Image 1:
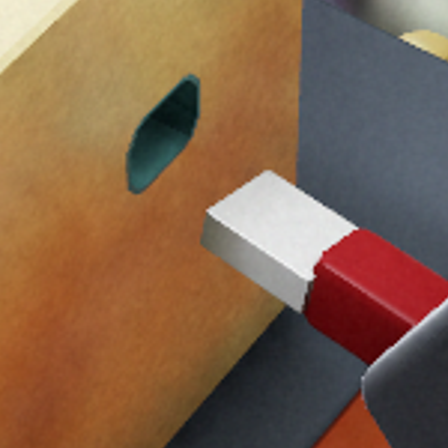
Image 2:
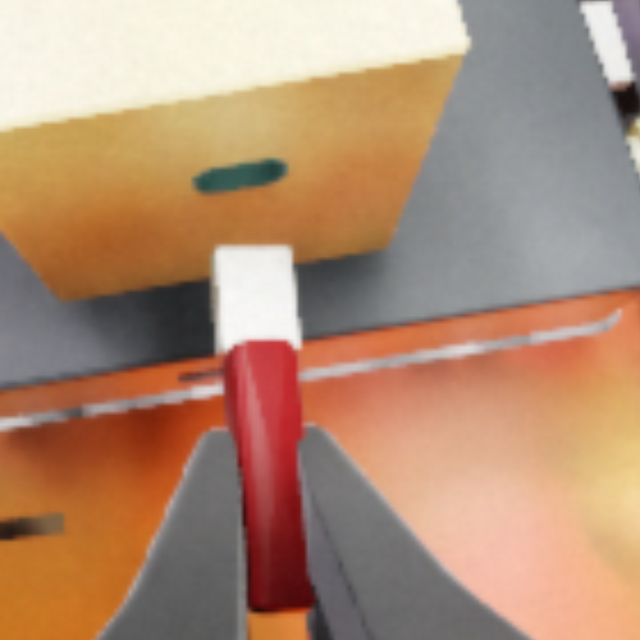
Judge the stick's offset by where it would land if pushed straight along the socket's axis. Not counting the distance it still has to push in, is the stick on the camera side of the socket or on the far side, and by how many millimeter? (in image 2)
On the far side, 4 mm.

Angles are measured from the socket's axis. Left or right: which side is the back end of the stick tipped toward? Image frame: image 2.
Left
